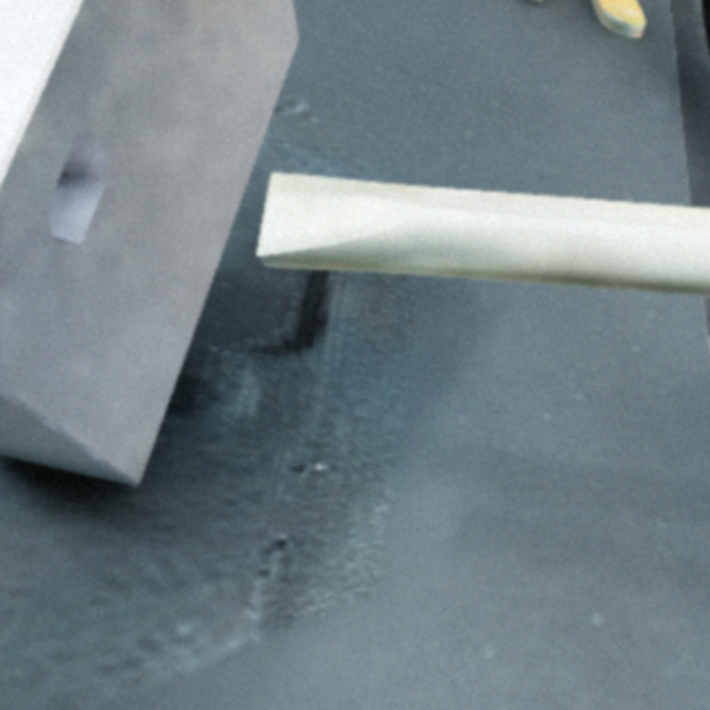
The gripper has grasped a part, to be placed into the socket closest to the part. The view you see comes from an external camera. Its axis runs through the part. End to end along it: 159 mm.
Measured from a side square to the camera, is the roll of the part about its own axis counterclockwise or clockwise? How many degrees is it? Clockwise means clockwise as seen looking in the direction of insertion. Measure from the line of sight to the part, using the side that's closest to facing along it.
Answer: clockwise, 28°
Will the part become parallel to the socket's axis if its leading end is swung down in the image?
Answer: no
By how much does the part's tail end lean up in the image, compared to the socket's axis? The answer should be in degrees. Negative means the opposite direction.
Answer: 12
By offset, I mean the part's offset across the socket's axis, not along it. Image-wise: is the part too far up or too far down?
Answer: Too far up
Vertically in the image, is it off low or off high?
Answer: High
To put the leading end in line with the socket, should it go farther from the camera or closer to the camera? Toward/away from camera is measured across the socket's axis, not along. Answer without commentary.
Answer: farther
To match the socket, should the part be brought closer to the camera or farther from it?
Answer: Farther
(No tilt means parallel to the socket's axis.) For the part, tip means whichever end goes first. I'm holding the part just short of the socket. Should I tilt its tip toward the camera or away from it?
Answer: Toward the camera.
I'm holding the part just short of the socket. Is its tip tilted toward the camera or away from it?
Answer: Away from the camera.
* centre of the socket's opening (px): (79, 191)
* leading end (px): (266, 219)
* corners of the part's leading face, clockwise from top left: (269, 170), (278, 185), (263, 268), (253, 256)
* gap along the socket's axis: 23 mm
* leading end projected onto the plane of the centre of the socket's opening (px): (74, 160)
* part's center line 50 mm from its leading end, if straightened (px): (624, 328)
